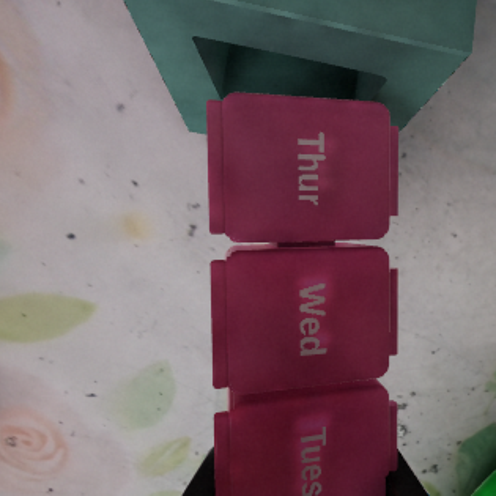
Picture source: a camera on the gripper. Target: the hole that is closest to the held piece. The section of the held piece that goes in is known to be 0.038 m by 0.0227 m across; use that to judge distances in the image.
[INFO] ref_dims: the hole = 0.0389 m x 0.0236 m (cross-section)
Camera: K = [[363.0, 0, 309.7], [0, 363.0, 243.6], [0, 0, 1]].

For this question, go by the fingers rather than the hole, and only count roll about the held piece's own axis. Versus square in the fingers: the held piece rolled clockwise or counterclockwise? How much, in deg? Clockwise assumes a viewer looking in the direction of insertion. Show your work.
Across its leading end, its midline runs from (223, 109) to (368, 117)
Square in the fingers, that would run from (224, 114) to (372, 113)
So it's rolled about 12° clockwise
Answer: clockwise, 12°
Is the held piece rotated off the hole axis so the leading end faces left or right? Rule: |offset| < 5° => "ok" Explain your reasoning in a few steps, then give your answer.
Leading end at (299, 113)
50 mm back along its center line: (302, 338)
If it were straight, that would be at (263, 345)
The difference has a component of 39.7 px right
At about 4.66 px/mm, that's 39.7 / 4.66 = 8.5 mm
Its rear end leans asin(8.5 / 50) = 10° that way, so its leading end points left
Answer: left
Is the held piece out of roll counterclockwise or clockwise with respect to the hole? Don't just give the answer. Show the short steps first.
Across its leading end, its midline runs from (223, 109) to (368, 117)
Matched to the hole, that would run from (223, 112) to (371, 115)
So it's rolled about 7° clockwise
Answer: clockwise
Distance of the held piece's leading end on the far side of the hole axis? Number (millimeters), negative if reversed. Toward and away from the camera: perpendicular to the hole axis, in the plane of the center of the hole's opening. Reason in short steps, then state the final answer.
Leading end at (299, 113), hole at (289, 88)
Gap along the axis ≈ 6.4 mm
Pushed straight in, it lands at (303, 86)
Its miss has a component of 4.6 px to the near side
Scale that way ≈ 2.39 px/mm
Offset = 4.6 / 2.39 = 1.9 mm
Answer: -1.9
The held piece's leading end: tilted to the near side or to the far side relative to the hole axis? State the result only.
near side
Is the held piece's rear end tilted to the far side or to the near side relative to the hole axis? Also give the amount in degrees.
far side, 9°
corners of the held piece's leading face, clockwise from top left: (222, 89), (390, 101), (351, 130), (223, 124)
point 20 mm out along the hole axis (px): (275, 173)
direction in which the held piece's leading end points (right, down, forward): [-0.01, -1.00, -0.05]
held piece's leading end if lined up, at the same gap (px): (284, 115)
